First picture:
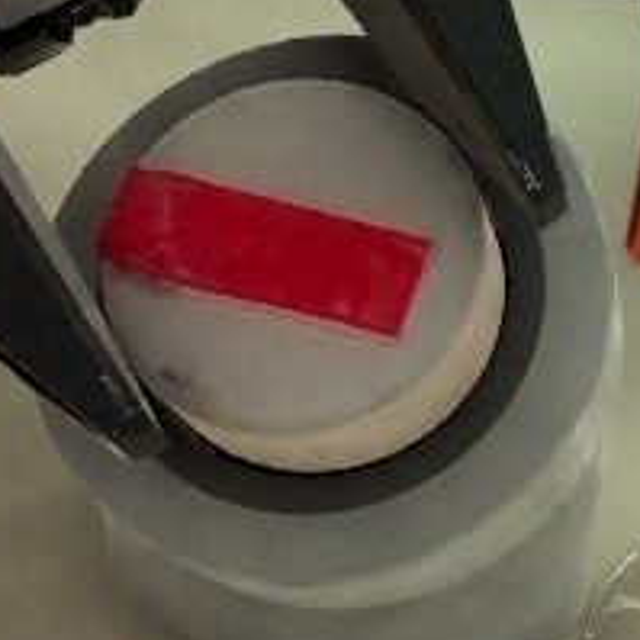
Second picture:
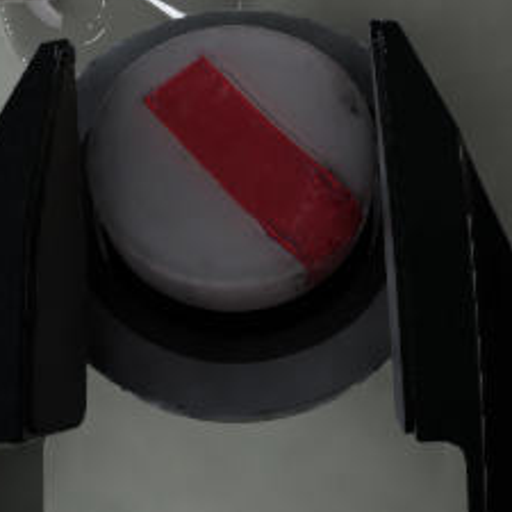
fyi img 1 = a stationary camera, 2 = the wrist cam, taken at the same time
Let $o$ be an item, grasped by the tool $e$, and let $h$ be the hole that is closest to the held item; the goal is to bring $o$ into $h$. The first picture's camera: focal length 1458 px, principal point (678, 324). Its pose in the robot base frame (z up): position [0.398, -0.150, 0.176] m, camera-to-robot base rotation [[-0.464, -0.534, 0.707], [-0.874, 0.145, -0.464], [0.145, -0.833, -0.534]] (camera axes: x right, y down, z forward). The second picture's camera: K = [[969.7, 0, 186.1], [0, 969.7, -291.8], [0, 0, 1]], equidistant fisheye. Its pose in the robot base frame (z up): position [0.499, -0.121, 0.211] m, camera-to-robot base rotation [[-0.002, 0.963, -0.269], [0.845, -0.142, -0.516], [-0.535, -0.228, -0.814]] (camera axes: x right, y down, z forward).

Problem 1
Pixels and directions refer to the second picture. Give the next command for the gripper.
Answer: Move the item 1.9 mm toward the camera. Then slide it straight in.
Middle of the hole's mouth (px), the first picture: (320, 291)
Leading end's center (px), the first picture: (325, 295)
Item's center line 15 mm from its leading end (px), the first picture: (291, 246)
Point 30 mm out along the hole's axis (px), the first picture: (238, 183)
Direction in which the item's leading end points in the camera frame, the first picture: [-0.01, 0.31, 0.95]
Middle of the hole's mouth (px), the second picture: (237, 199)
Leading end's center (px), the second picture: (235, 182)
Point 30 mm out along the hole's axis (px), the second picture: (233, 129)
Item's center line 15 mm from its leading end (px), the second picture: (230, 147)
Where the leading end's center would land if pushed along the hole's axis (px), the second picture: (235, 187)
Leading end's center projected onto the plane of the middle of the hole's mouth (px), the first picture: (331, 303)

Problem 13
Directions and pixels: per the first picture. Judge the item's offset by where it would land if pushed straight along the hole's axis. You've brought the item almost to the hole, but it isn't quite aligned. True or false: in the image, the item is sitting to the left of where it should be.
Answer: False
